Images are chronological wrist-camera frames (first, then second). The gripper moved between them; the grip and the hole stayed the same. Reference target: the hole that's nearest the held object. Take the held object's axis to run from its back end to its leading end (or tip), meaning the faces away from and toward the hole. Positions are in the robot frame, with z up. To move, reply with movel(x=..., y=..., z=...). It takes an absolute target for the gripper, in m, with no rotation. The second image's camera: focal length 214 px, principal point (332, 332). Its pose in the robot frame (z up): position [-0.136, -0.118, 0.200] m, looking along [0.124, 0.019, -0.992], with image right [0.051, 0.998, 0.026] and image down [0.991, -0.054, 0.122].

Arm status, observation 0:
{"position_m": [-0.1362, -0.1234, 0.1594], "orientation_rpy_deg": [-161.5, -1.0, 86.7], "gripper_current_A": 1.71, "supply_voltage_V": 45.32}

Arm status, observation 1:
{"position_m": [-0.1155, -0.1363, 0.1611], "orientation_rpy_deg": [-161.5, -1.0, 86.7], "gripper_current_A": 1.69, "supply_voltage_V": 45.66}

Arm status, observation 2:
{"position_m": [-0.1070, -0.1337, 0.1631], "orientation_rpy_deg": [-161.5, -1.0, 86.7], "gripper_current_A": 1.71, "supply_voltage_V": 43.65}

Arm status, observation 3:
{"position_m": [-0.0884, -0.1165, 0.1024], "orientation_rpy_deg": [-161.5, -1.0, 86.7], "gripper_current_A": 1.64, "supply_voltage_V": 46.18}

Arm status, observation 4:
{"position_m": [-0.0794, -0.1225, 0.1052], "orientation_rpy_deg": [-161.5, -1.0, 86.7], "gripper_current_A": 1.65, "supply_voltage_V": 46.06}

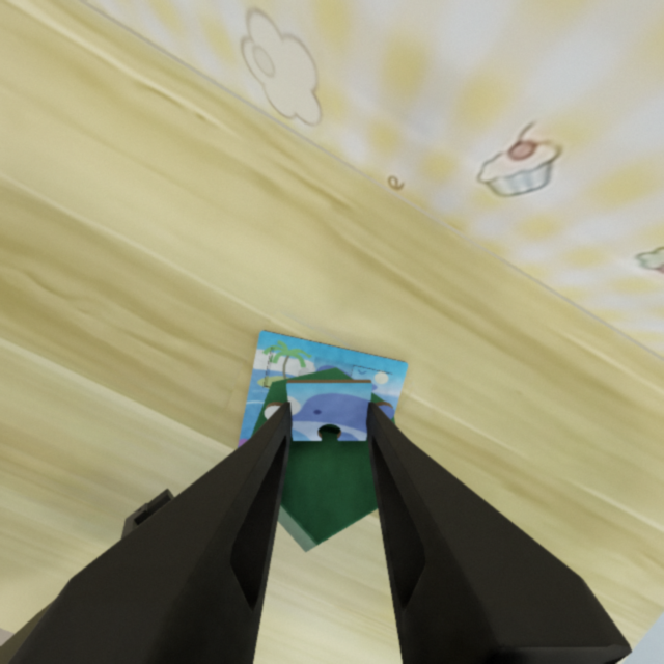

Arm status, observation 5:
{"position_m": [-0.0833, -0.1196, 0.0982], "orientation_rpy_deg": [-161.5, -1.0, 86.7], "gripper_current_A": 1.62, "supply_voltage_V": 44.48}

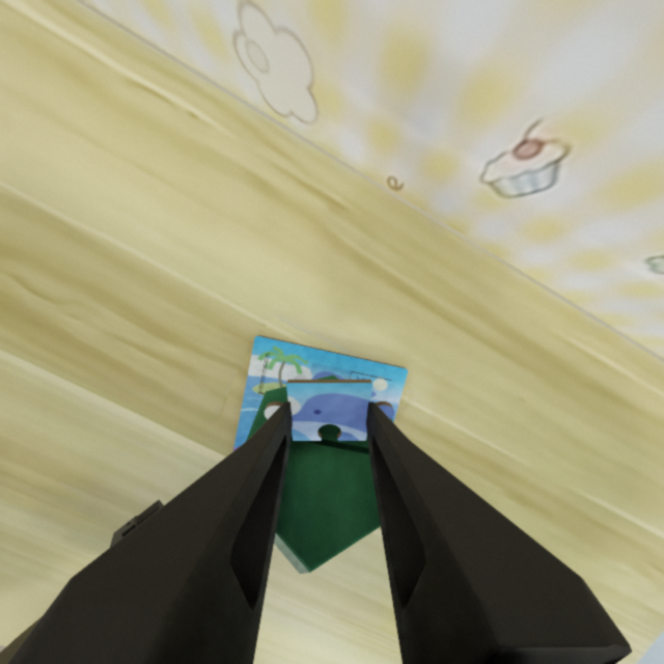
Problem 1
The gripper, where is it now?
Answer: [-0.0833, -0.1196, 0.0982]
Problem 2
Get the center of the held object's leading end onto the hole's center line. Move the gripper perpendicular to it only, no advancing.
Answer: movel(x=-0.0851, y=-0.1192, z=0.0954)
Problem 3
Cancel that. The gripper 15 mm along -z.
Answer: movel(x=-0.0833, y=-0.1196, z=0.0832)
